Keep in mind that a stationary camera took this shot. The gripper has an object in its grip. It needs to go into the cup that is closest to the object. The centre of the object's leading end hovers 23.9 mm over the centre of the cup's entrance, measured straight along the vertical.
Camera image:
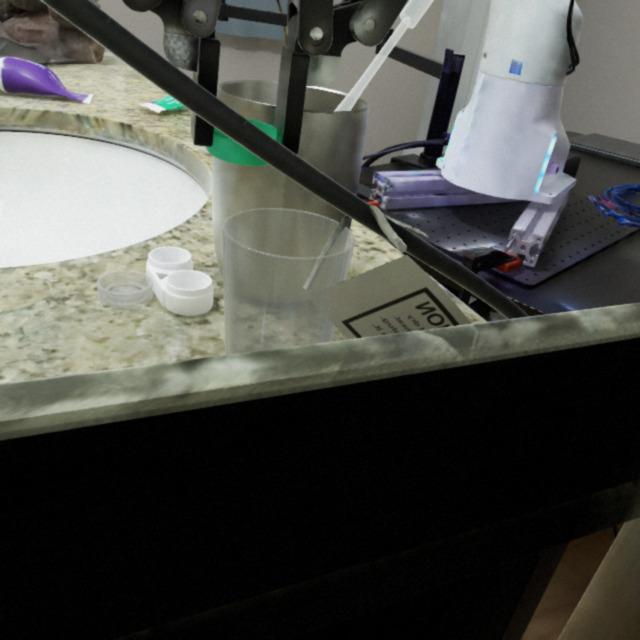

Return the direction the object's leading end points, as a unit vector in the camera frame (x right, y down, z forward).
[-0.17, 0.81, 0.56]

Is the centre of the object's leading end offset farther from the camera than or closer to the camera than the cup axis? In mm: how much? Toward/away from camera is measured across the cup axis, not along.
farther, 19.8 mm

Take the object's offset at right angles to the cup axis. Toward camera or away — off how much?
19.8 mm away from the camera.

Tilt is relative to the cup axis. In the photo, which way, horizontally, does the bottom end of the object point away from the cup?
Left

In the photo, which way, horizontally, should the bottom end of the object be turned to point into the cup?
Right

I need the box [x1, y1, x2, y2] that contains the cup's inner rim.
[226, 208, 350, 257]

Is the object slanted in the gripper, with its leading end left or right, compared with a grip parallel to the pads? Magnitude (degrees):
Hard to tell from this view: probably between 39 deg left and 9 deg right. A closer look or another angle would help.

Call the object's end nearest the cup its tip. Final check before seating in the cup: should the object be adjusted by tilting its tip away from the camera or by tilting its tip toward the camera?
It should be adjusted by tilting its tip 5° toward the camera.

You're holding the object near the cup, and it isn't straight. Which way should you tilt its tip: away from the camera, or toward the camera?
toward

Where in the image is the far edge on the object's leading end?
[245, 140]

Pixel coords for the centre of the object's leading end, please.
[243, 152]

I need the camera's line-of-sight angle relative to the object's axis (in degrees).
70 deg

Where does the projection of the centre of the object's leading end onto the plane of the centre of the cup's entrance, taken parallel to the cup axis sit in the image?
[240, 209]
